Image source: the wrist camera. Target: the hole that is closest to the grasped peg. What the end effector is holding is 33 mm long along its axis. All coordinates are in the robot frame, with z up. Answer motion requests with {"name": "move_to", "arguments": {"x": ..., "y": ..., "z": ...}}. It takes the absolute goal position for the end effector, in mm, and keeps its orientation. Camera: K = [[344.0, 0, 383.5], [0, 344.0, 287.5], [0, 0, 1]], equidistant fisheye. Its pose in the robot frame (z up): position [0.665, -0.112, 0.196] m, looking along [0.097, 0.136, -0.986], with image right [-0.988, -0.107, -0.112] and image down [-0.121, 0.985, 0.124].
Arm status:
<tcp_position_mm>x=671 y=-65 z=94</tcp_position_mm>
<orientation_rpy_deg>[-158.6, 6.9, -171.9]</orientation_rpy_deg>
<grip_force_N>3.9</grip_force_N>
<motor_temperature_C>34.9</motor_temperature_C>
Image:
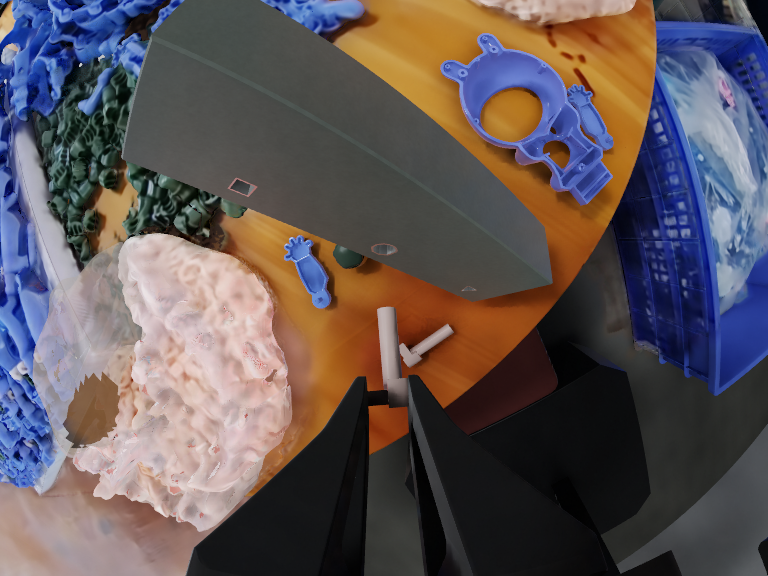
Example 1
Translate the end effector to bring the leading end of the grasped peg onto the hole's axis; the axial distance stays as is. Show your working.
Now at x=671 y=-65 z=94
Move by x=2 y=-1 z=2
x: 671 + 2 = 673
y: -65 - 1 = -66
z: 94 + 2 = 96
Answer: {"name": "move_to", "arguments": {"x": 673, "y": -66, "z": 96}}
